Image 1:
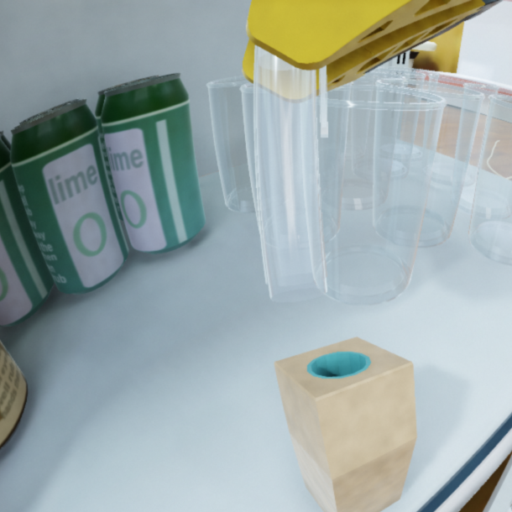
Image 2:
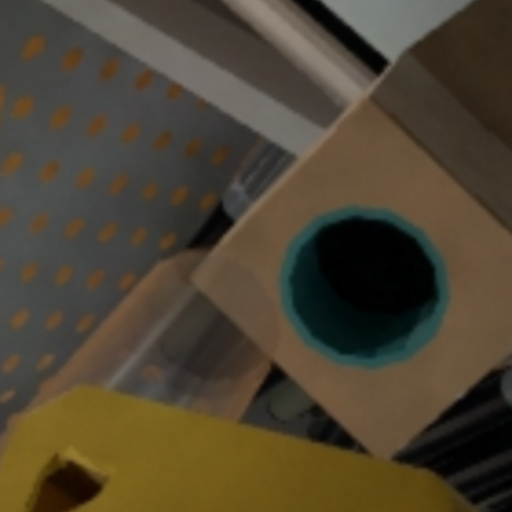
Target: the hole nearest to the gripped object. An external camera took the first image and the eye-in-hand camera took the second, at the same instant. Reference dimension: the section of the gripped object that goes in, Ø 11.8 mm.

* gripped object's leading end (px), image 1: (298, 294)
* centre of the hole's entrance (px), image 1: (338, 364)
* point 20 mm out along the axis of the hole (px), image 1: (328, 274)
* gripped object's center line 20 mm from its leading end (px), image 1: (288, 187)
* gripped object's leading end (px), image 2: (212, 314)
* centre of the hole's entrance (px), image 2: (362, 288)
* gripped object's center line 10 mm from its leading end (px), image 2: (179, 358)
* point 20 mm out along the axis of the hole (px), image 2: (318, 369)
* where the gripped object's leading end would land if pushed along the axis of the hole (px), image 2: (263, 247)
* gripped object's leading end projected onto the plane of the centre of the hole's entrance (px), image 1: (311, 381)
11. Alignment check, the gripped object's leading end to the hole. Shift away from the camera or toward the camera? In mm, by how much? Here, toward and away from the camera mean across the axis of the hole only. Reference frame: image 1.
away, 7 mm
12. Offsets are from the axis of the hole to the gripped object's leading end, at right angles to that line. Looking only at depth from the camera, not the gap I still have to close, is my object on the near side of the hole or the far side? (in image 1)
It's on the near side.
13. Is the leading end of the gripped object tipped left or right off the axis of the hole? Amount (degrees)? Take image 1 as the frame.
0°
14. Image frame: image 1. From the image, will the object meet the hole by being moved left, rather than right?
No
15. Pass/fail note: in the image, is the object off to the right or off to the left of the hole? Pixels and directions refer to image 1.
Off to the left
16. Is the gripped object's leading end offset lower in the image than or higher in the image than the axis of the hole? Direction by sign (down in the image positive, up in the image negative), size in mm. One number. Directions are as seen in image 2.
-3
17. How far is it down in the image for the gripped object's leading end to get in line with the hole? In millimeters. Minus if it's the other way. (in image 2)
+3
